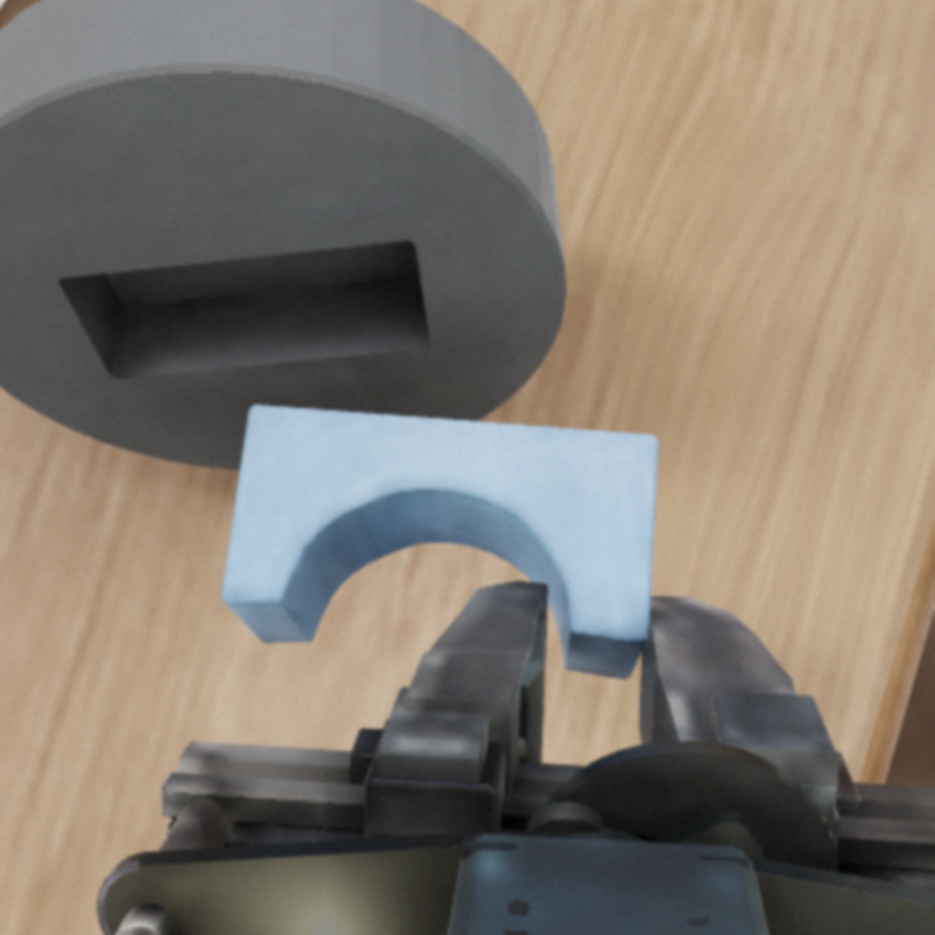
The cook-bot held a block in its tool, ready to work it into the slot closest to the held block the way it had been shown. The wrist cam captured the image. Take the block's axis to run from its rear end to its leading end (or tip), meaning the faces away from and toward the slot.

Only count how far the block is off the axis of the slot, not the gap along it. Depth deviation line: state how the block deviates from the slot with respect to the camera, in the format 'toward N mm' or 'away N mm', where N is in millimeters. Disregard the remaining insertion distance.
toward 14.3 mm

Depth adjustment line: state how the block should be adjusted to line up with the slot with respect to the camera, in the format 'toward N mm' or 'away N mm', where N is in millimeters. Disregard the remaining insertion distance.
away 14.3 mm

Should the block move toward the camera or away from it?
away

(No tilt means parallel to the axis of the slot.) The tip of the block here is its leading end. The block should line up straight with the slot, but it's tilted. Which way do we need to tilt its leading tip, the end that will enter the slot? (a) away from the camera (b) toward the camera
a

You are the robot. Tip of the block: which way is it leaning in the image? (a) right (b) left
a

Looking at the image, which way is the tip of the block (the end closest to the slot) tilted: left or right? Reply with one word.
right

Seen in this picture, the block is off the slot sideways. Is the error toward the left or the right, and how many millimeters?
Toward the right, 35.0 mm

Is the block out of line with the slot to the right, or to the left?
right

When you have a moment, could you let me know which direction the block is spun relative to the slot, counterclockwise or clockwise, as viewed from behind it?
Clockwise

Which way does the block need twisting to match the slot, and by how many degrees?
Counterclockwise, 2°
